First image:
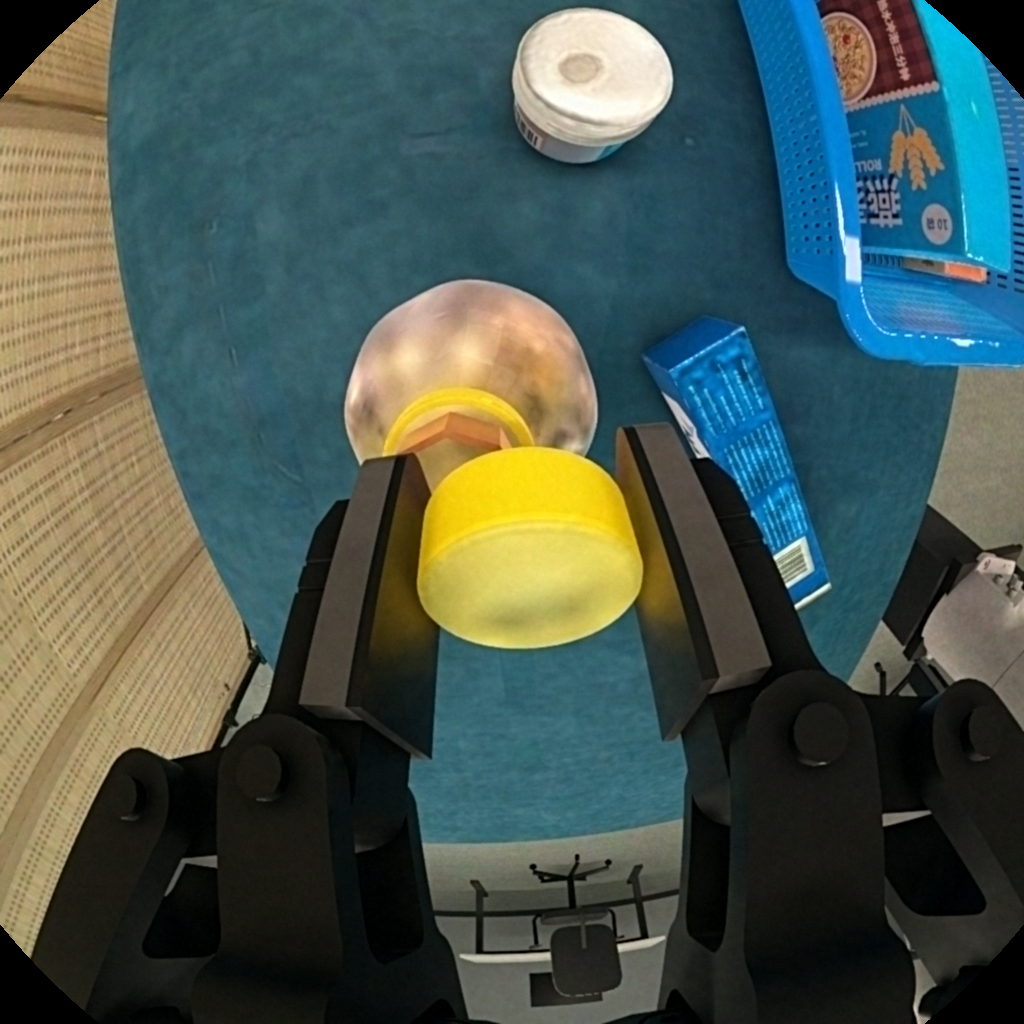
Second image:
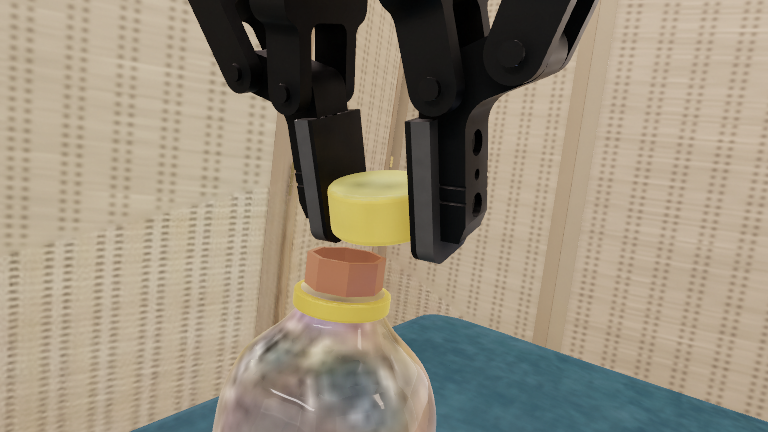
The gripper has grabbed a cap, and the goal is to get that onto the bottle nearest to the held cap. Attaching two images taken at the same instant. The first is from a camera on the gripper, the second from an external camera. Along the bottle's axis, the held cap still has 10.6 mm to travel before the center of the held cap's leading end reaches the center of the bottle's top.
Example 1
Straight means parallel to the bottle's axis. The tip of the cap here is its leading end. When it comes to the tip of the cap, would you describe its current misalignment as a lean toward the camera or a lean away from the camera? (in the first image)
Toward
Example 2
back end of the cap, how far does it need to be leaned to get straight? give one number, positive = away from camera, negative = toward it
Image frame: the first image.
-16°
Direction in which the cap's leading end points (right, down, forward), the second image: [0.05, 0.94, 0.34]
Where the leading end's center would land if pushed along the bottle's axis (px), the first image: (521, 489)
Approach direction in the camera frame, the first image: [-0.03, -0.49, 0.87]
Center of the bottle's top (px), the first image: (453, 497)
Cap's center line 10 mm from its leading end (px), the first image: (530, 577)
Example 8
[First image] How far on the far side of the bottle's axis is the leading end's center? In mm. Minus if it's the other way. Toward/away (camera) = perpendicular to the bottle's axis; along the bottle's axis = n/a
-2.1
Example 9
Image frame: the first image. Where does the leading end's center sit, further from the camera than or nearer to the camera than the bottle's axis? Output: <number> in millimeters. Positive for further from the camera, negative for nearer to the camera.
-2.1
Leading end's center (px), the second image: (382, 227)
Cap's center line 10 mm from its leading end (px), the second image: (380, 194)
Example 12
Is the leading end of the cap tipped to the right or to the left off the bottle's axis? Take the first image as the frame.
Left
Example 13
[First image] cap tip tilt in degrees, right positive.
-2
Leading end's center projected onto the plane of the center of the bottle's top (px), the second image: (377, 263)
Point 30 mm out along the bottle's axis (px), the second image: (358, 156)
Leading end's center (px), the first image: (525, 521)
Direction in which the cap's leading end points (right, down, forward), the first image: [-0.05, -0.72, 0.69]
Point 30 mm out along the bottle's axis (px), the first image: (432, 620)
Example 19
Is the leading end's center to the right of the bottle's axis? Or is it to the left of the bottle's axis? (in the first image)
Right
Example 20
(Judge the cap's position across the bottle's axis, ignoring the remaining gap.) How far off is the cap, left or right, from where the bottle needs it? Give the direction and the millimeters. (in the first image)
11.4 mm right
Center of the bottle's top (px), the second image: (347, 254)
